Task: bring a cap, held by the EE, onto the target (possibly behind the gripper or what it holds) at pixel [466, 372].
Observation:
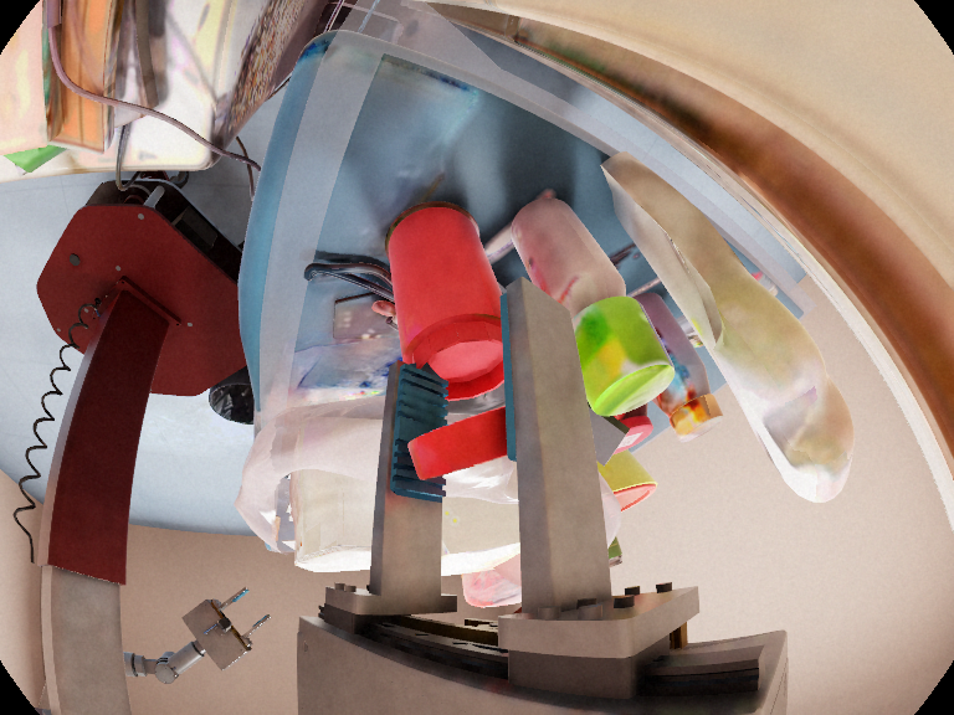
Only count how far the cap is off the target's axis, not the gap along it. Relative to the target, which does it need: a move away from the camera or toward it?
away

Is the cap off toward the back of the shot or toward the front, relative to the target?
Toward the front

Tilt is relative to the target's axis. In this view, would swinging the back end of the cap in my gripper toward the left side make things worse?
No

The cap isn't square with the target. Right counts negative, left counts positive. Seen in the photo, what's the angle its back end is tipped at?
-3°

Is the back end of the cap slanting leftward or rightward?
It slants rightward.

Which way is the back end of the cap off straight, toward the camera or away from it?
Away from the camera, by 21°.
